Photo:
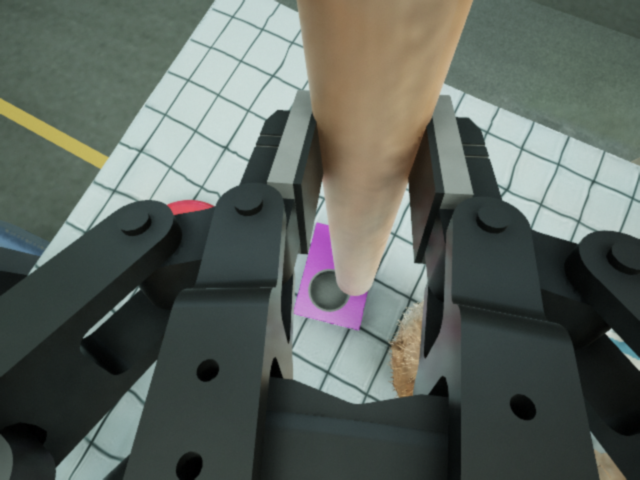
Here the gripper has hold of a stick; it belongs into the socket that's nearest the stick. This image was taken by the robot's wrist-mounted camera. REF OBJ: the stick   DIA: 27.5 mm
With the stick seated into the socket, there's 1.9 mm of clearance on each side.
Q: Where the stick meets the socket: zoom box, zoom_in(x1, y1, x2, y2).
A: zoom_in(290, 210, 420, 340)
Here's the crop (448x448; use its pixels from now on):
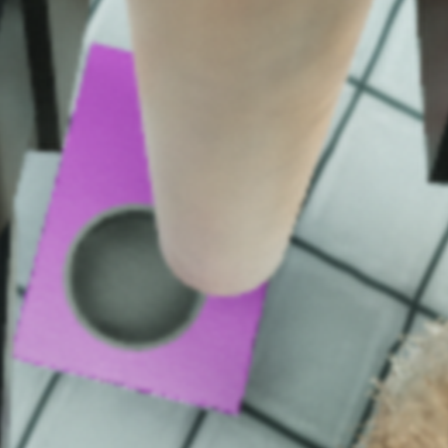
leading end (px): (222, 233)
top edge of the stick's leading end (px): (221, 172)
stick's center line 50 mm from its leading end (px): (228, 175)
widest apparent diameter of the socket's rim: 134 px
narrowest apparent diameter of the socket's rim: 132 px
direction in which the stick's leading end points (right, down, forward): [0.07, 0.31, 0.95]
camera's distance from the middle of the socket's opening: 29.2 cm
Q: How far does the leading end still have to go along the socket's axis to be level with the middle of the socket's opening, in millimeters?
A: Hard to tell when looking along the axis: about 14 to 44 mm. A look from the side would help.
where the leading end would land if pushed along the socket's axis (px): (213, 247)
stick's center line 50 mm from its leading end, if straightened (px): (248, 198)
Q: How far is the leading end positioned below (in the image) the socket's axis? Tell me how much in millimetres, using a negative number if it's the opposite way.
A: -7
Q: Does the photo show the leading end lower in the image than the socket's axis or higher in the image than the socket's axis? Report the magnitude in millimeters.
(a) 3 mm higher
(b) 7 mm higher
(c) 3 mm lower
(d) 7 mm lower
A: b
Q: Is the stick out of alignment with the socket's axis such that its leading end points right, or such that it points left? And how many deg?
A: right, 4°
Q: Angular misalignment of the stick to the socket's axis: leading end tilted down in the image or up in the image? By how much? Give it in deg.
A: down, 5°
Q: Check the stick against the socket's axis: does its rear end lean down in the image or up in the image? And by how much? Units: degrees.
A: up, 5°
